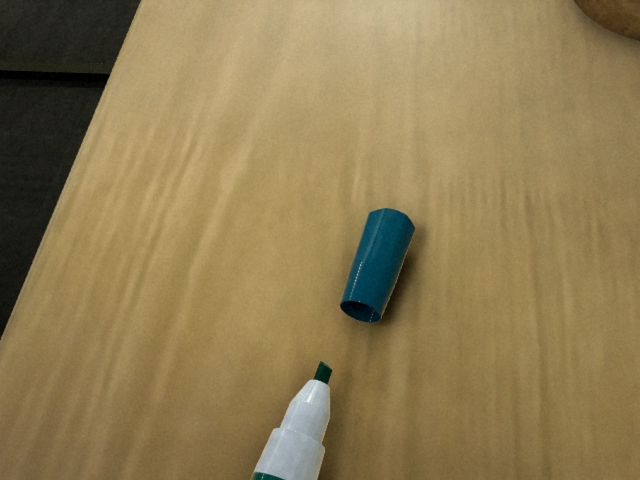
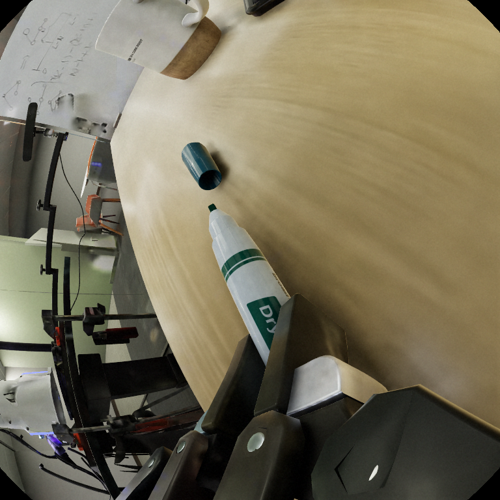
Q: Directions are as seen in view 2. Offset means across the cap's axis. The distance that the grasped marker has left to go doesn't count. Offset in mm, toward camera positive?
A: 2.4 mm
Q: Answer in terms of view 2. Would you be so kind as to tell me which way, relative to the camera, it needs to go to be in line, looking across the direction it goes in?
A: Away from the camera
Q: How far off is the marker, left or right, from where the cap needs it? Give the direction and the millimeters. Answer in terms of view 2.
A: 6.0 mm left
